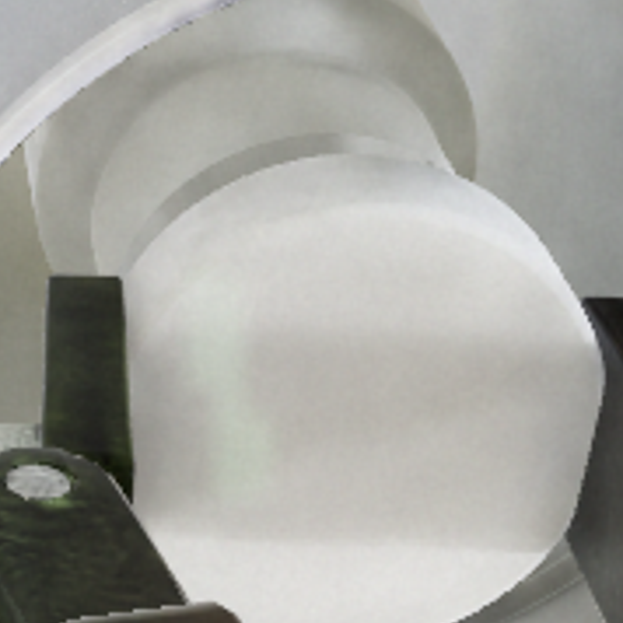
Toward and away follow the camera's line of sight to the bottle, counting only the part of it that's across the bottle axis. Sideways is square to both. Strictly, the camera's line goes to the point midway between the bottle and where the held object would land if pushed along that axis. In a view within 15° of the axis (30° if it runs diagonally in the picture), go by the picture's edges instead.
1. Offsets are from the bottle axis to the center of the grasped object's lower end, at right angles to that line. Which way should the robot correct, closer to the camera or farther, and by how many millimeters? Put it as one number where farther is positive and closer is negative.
+2.9 mm

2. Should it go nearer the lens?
No

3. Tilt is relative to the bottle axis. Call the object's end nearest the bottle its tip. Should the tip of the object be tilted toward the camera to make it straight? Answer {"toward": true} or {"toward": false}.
{"toward": true}

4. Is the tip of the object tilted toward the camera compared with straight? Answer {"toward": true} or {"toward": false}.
{"toward": false}
